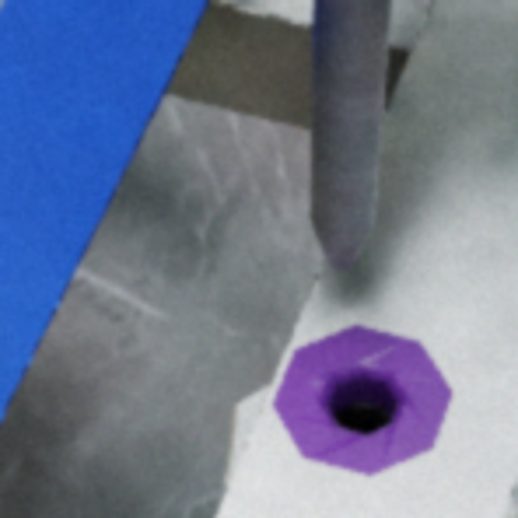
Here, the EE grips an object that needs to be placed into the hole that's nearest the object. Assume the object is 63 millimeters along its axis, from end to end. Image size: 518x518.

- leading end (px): (339, 263)
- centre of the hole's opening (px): (362, 398)
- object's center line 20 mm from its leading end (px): (350, 43)
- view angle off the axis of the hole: 40 degrees
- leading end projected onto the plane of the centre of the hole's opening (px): (342, 321)
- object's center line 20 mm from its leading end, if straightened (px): (331, 54)

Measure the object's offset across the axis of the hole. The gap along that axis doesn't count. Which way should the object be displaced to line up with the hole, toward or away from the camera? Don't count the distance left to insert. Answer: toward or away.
toward

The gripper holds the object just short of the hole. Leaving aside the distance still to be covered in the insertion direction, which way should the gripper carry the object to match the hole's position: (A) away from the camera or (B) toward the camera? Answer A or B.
B

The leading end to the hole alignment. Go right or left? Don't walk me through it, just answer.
right

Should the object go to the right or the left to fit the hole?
It should go to the right.

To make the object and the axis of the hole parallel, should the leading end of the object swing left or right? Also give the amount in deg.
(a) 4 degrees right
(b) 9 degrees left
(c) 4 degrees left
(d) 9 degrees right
a

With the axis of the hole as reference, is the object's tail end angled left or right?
right

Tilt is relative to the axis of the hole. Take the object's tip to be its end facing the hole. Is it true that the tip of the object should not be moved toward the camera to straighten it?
Yes

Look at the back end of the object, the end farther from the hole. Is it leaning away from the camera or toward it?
Away
